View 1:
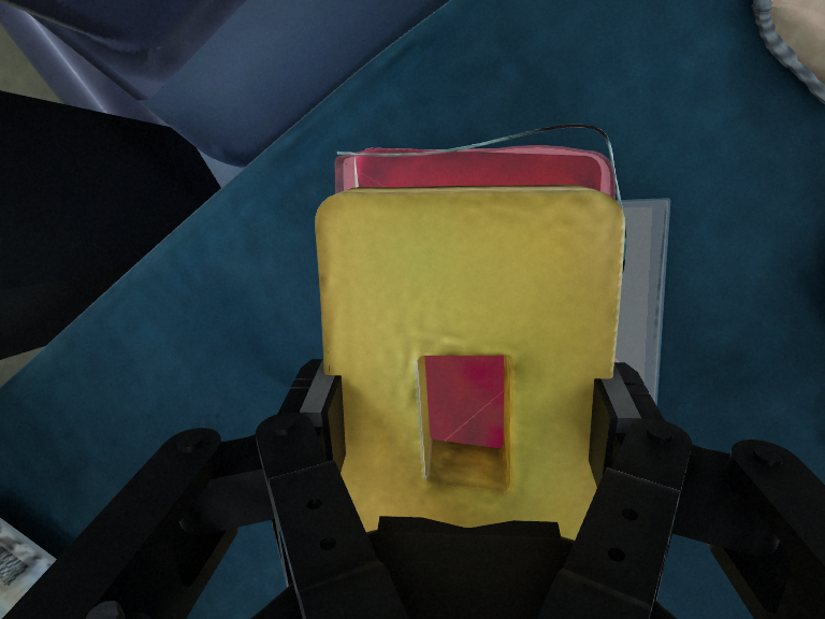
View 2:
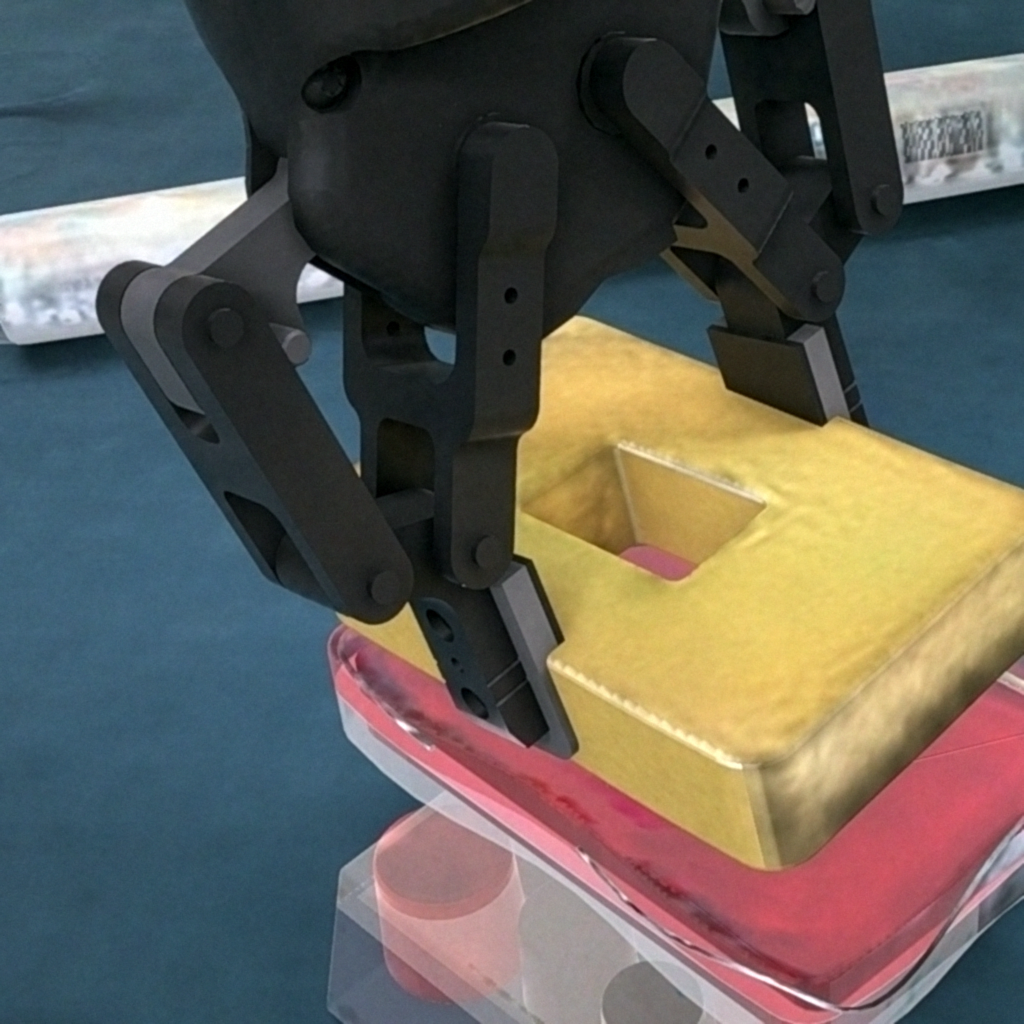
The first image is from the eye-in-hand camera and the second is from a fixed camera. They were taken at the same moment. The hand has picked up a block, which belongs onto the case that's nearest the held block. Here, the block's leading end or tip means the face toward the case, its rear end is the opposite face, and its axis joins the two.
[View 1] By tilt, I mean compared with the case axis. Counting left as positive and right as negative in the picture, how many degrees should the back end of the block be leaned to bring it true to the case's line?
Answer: 6.7°
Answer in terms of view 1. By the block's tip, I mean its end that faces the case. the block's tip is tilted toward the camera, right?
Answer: yes
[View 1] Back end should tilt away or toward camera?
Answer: toward
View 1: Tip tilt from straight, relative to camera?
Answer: 3.4° toward the camera.
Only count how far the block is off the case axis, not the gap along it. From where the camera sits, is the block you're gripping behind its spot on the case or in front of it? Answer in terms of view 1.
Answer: Behind
